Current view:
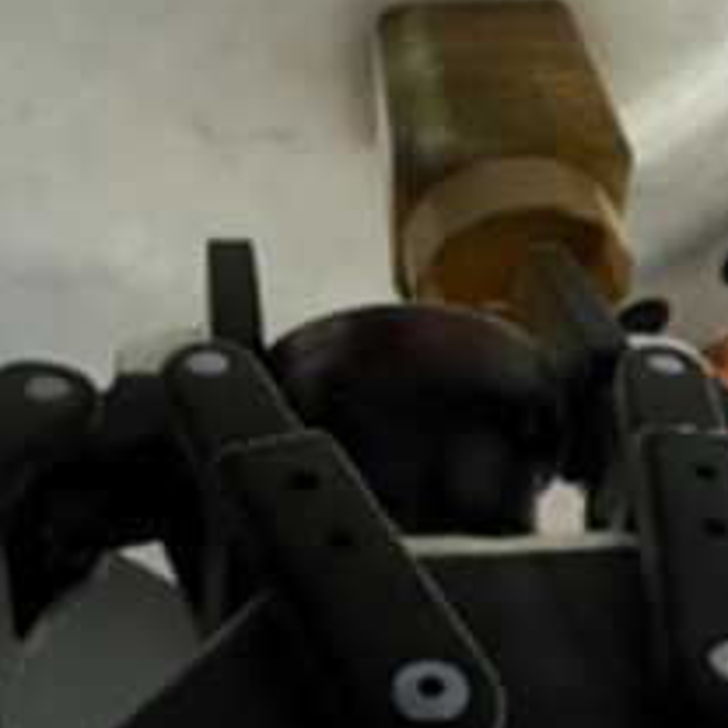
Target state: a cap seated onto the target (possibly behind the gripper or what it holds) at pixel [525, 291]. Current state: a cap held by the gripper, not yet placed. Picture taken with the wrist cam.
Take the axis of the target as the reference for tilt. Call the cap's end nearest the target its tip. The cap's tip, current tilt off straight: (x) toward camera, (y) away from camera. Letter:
x
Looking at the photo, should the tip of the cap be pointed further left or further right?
It should be pointed further left.
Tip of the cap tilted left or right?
Right
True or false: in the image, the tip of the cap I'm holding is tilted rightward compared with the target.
True
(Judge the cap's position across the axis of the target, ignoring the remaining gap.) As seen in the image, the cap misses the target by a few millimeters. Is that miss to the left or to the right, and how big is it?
To the left, 22.8 mm
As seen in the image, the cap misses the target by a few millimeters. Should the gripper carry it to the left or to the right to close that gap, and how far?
To the right, 22.8 mm
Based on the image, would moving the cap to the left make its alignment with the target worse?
Yes
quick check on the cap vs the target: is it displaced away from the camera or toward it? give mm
toward the camera, 12.1 mm
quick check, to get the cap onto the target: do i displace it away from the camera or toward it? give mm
away from the camera, 12.1 mm
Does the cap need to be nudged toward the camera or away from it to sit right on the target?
Away from it
